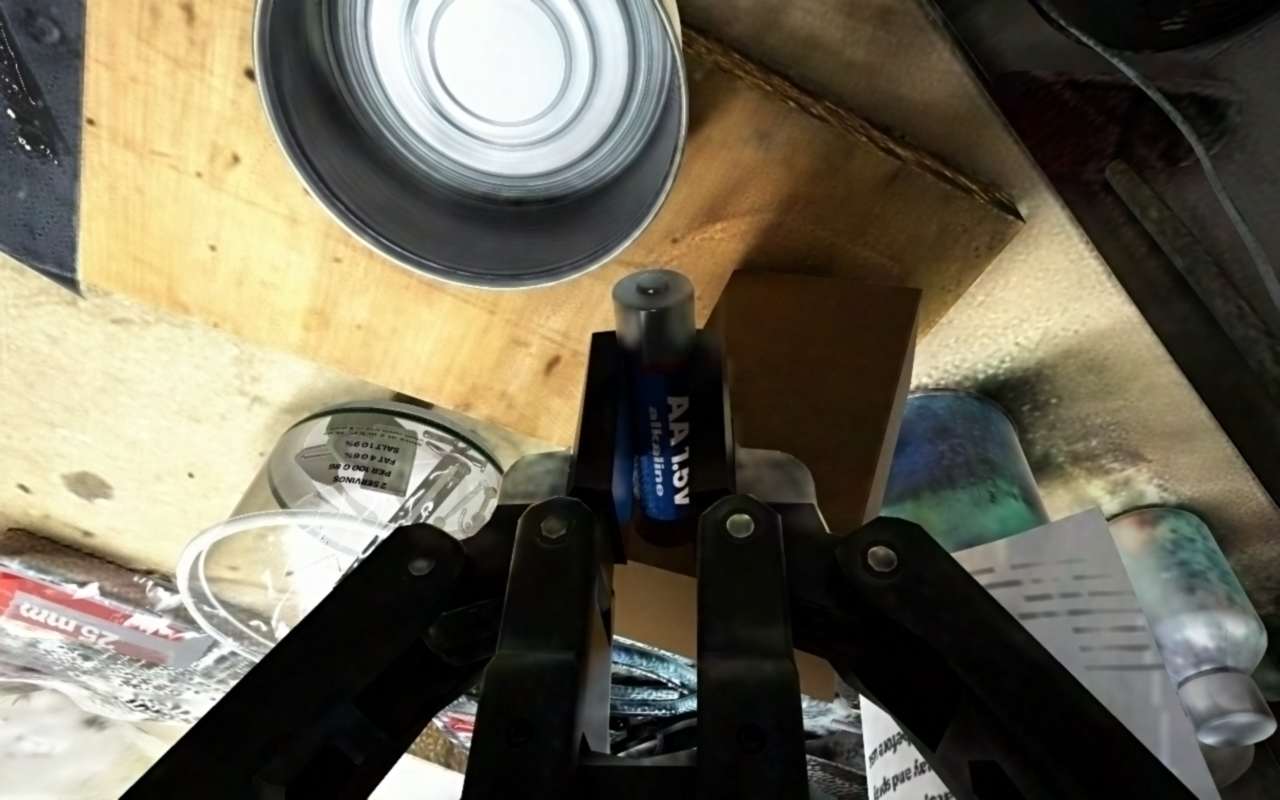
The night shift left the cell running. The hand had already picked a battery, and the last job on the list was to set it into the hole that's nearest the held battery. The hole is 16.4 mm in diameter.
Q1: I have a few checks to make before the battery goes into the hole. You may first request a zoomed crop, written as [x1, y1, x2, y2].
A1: [500, 280, 870, 650]
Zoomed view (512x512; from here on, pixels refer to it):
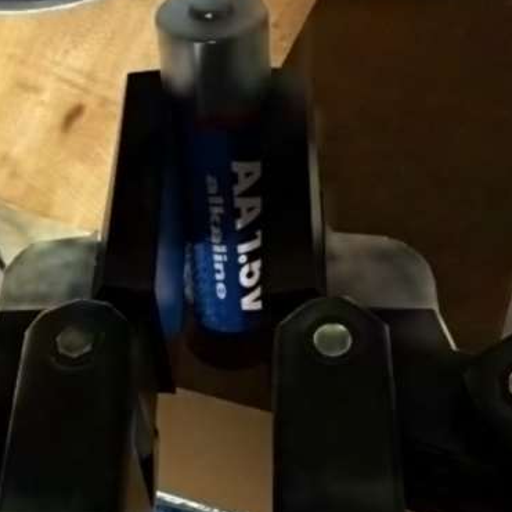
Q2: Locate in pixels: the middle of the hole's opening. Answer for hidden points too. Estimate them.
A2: (237, 324)
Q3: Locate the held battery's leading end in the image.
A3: (233, 300)
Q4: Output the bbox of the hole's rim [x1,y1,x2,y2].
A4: [183, 281, 291, 369]
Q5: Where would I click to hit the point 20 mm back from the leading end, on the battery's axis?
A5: (225, 195)
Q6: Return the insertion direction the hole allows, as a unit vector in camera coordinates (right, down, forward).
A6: [0.15, 0.71, 0.69]
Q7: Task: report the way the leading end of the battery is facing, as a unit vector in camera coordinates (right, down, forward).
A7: [0.08, 0.80, 0.60]
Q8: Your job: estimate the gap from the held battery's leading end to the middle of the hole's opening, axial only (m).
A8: 0.0035
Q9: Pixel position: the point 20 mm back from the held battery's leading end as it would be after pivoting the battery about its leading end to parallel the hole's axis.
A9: (215, 208)
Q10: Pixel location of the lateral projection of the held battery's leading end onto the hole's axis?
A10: (234, 309)
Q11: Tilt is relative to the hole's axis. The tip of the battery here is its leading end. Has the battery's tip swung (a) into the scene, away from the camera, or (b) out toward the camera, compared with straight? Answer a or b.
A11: b
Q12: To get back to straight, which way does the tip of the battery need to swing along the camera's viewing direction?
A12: Away from the camera
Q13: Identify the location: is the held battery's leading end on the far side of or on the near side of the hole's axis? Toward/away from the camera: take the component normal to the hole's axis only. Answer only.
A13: far side
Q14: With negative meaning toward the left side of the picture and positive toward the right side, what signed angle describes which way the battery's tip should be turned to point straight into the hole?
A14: +4.8°
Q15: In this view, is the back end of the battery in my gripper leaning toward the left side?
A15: No
